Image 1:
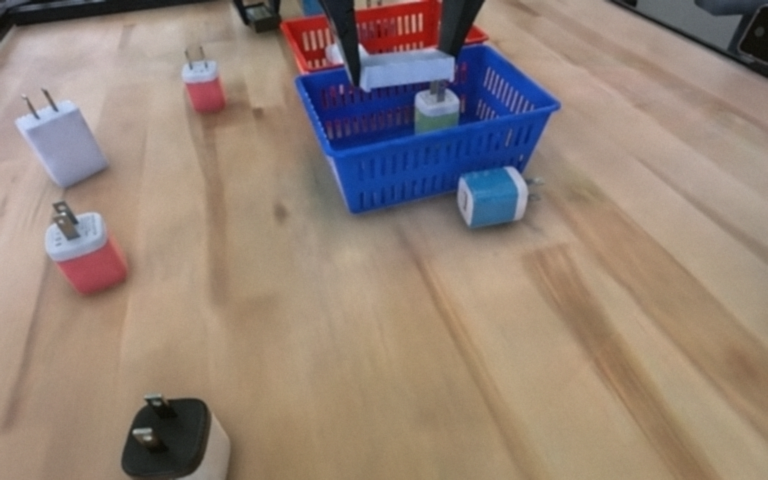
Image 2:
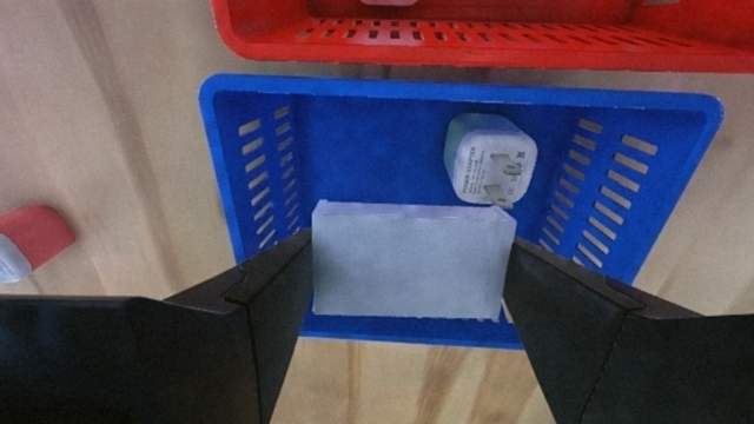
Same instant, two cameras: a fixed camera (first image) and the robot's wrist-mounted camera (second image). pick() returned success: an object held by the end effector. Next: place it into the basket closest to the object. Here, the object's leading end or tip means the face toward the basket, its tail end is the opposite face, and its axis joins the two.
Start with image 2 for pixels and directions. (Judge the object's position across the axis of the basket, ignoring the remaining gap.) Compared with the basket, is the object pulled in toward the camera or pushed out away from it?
Pulled in
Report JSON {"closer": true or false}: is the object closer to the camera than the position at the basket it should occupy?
{"closer": true}
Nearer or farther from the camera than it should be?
nearer
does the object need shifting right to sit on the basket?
yes
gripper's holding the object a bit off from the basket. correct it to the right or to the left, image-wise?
to the right
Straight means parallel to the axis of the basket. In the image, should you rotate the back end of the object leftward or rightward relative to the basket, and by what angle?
Leftward, 6°
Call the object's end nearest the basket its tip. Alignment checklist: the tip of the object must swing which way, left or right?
right
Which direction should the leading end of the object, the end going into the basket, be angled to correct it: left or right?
right
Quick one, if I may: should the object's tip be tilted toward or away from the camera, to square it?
Toward
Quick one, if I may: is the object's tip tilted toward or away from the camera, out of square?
Away
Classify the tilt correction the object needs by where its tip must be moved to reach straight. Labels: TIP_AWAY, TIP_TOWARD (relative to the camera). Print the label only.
TIP_TOWARD
